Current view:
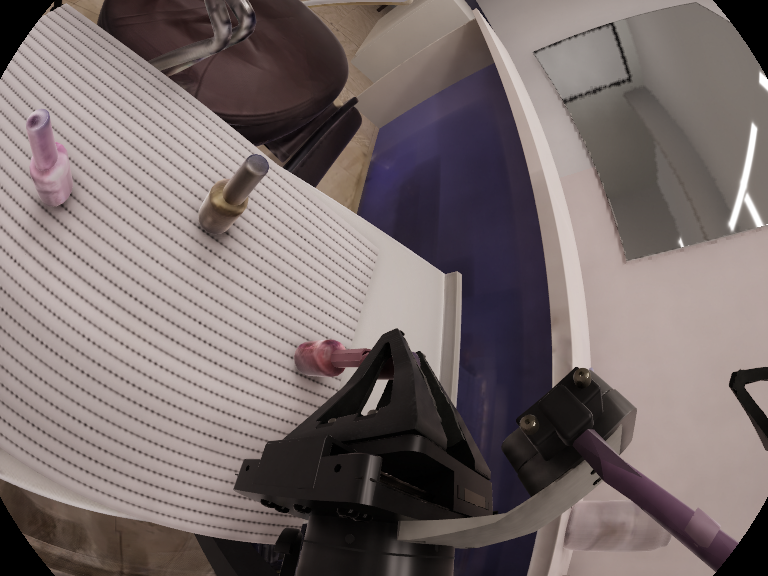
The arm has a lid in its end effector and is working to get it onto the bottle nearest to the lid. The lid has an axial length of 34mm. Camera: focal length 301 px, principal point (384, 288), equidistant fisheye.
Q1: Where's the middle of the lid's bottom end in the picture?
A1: (368, 366)

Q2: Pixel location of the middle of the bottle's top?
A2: (367, 357)

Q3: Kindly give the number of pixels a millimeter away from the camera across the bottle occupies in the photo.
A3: 1.2

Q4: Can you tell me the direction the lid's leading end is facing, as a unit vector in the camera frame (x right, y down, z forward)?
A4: [-0.73, 0.19, 0.66]

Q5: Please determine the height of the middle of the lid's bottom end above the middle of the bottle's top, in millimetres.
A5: 4.3 mm

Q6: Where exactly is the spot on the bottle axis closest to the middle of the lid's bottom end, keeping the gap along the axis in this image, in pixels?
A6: (372, 357)

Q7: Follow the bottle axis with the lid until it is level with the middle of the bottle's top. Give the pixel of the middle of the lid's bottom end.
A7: (363, 366)

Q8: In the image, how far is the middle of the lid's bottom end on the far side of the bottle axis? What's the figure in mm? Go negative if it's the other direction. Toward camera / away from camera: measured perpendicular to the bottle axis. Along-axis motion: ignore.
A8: -3.5

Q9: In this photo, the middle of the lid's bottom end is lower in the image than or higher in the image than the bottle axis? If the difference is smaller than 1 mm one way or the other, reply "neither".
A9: Lower

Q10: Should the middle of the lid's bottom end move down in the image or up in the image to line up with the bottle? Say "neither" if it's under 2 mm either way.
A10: Up

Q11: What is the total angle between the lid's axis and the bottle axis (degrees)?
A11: 1°
